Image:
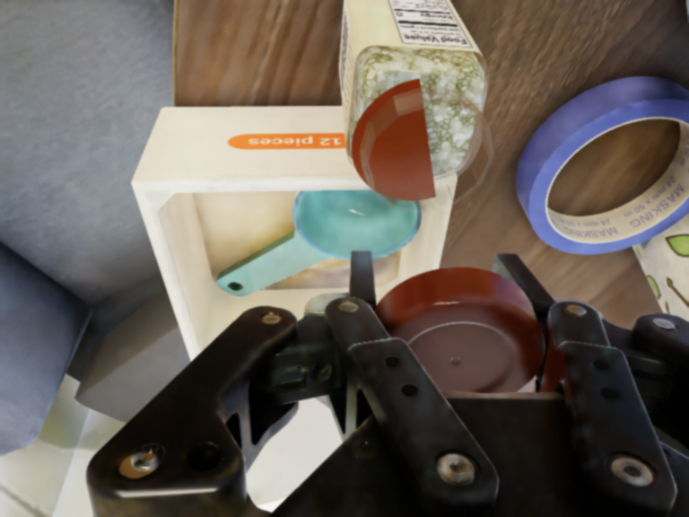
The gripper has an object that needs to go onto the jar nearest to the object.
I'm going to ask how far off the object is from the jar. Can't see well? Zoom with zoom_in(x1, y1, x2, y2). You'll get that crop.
zoom_in(250, 117, 650, 517)
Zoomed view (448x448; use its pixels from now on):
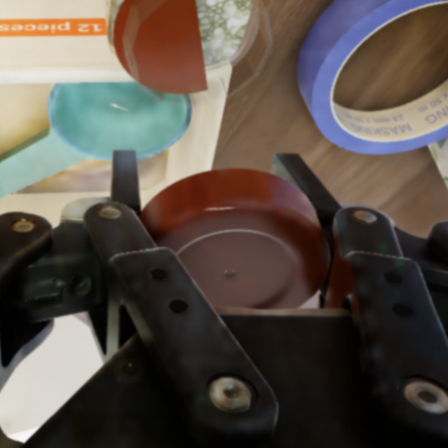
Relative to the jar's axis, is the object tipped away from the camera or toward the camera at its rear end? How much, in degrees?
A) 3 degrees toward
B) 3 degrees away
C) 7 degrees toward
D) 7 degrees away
C
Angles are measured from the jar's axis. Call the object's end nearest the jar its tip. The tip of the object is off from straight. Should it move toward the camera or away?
toward
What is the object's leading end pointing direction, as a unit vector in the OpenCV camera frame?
[0.01, -0.62, 0.79]
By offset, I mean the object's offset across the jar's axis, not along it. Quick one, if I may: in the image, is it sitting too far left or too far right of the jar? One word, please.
left
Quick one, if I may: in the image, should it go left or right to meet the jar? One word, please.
right
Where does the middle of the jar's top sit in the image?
[198, 51]
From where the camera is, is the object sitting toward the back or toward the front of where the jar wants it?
back
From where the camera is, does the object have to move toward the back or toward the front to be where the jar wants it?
front
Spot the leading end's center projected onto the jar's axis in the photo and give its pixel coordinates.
[232, 162]
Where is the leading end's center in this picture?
[222, 238]
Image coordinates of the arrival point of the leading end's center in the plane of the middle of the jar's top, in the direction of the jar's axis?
[193, 125]
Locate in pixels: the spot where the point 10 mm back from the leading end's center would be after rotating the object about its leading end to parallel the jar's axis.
[231, 272]
